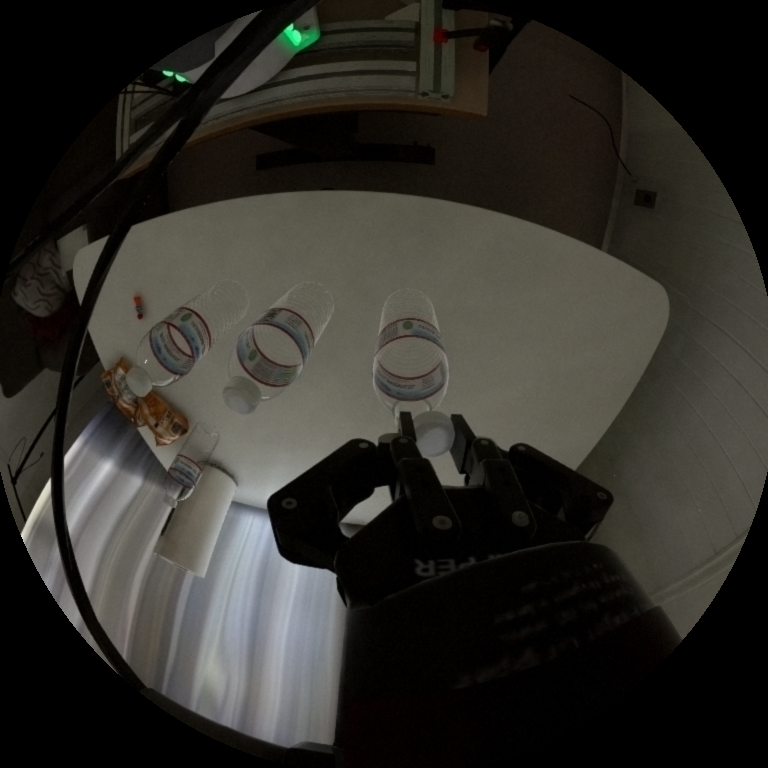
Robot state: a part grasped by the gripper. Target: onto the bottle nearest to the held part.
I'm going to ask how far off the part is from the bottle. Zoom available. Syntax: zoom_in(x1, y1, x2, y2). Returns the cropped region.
zoom_in(380, 360, 480, 460)
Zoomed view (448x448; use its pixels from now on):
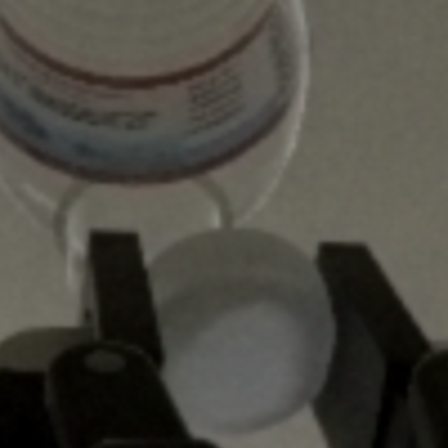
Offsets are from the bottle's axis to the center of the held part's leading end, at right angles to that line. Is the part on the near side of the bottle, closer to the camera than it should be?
Yes
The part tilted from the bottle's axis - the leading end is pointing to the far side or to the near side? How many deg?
Far side, 12°
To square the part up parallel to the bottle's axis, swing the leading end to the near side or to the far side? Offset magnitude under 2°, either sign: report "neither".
Near side
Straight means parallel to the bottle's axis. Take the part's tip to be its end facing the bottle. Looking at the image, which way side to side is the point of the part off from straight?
Left
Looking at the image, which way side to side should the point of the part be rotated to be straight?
Right
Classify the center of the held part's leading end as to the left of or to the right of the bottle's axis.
Right
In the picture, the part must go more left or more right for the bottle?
More left
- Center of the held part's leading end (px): (225, 312)
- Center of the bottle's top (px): (145, 275)
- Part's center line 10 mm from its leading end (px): (234, 356)
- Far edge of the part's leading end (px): (230, 391)
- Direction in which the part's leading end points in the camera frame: [0.03, -0.43, 0.90]
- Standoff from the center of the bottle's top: 11 mm
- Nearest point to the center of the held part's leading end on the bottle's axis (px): (147, 330)
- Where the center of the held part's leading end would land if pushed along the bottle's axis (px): (220, 258)
